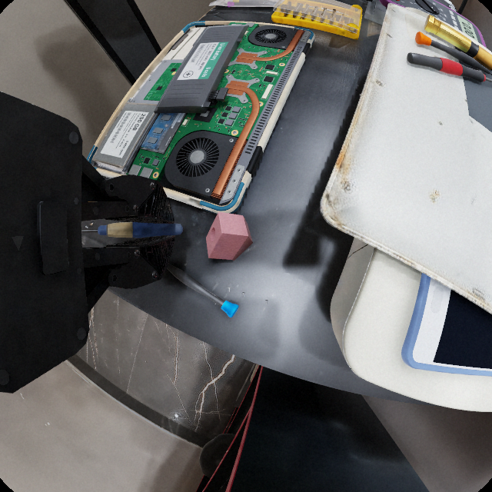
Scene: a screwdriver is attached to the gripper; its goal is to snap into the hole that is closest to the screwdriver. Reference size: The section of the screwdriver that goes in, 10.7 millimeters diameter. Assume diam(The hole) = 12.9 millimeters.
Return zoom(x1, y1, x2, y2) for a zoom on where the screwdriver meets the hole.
zoom(130, 180, 230, 280)
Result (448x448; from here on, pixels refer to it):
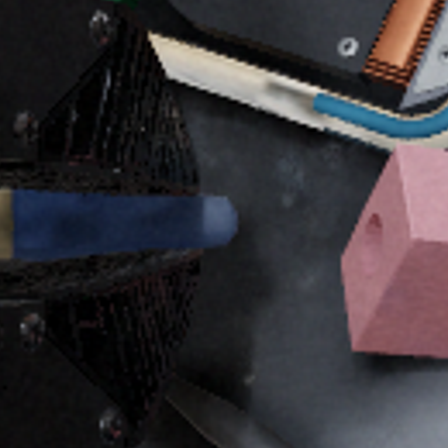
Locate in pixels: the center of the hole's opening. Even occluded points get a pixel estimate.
[371, 246]
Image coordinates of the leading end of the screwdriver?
[235, 221]
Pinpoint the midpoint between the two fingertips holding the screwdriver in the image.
[179, 222]
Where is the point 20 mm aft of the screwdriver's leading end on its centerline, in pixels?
[135, 222]
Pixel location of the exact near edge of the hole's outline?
[382, 247]
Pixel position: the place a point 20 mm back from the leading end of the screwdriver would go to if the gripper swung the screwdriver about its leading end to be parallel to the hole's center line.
[135, 210]
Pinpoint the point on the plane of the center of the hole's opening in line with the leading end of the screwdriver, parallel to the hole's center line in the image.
[360, 235]
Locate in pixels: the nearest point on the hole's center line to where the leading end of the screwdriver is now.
[242, 232]
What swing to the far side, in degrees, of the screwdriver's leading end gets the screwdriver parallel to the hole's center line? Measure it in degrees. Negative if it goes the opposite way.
-3
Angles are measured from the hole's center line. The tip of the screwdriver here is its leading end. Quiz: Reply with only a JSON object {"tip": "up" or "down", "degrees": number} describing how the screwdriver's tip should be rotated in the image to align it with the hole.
{"tip": "down", "degrees": 6}
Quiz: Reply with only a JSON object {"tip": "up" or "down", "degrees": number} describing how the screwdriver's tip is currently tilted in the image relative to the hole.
{"tip": "up", "degrees": 6}
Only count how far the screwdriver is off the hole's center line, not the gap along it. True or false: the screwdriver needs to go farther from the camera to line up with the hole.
False
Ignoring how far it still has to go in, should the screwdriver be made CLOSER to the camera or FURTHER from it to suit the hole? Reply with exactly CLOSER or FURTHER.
CLOSER
